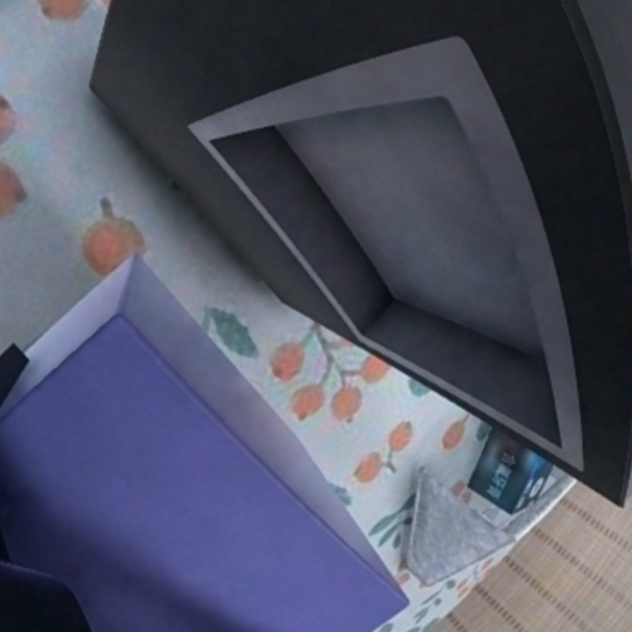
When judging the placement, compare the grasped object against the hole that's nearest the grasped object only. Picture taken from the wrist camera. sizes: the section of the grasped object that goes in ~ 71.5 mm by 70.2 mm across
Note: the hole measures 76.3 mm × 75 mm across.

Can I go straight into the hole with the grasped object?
No. Swing the grasped object's rear end 5° right and 2° towards the camera, pivoting on its leading end. Twist it 10° clockwise, as seen from its rear end. Then push it straight in.
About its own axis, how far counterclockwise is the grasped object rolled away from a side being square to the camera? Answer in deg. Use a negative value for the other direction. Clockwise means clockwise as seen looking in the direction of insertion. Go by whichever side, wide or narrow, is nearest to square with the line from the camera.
-27
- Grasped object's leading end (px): (253, 404)
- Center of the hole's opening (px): (384, 277)
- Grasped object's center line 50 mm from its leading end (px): (77, 537)
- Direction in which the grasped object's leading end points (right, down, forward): [0.76, -0.65, -0.02]
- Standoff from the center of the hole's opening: 36.7 mm
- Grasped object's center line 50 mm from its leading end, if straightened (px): (87, 555)
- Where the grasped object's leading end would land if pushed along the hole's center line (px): (377, 273)
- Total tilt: 6°
